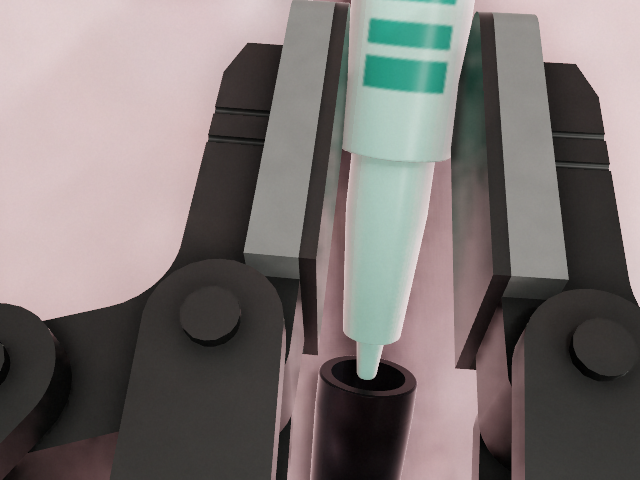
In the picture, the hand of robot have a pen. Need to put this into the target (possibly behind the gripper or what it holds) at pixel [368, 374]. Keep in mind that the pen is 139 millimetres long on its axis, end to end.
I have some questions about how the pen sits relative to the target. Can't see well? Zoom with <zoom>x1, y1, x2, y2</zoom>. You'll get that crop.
<zoom>260, 170, 510, 420</zoom>
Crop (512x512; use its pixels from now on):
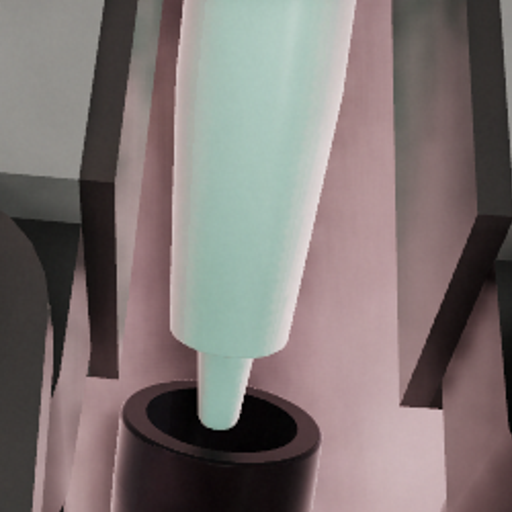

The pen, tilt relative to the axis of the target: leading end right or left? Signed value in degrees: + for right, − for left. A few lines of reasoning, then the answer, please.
Leading end at (217, 424)
20 mm back along its center line: (246, 184)
If it were straight, that would be at (249, 177)
The difference has a component of 1.4 px left
At about 13.55 px/mm, that's 1.4 / 13.55 = 0.1 mm
Its tail end leans asin(0.1 / 20) = 0° that way
=> 0

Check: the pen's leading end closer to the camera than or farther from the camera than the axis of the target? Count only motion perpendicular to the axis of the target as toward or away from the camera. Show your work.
Leading end at (217, 424), target at (221, 418)
Gap along the axis ≈ 0.8 mm
Pushed straight in, it lands at (215, 433)
Its miss has a component of 15.8 px closer to the camera
Scale that way ≈ 5.18 px/mm
Offset = 15.8 / 5.18 = 3.1 mm
=> closer

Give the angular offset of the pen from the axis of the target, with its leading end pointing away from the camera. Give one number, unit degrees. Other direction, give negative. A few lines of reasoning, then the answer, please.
If it were straight, the pen would be seen about 66° from end-on
It's seen about 61° from end-on
Its tail end leans 66 - 61 = 5° closer to the camera, so its leading end points farther from the camera
=> 5
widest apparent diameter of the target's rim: 153 px
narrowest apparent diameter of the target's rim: 61 px
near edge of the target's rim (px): (217, 451)
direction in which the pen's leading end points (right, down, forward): [-0.09, 0.94, 0.32]
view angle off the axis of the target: 67 degrees
